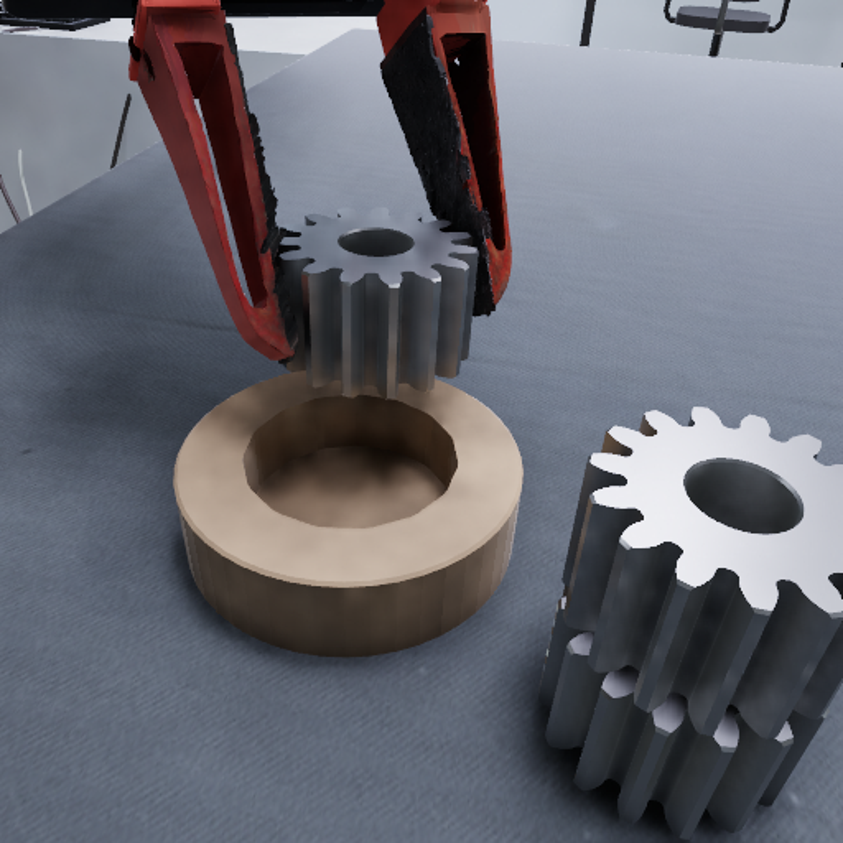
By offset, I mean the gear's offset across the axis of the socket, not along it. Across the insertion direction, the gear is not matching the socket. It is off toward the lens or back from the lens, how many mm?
Back from the lens, 23 mm.

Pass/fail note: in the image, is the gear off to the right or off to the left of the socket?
Off to the right
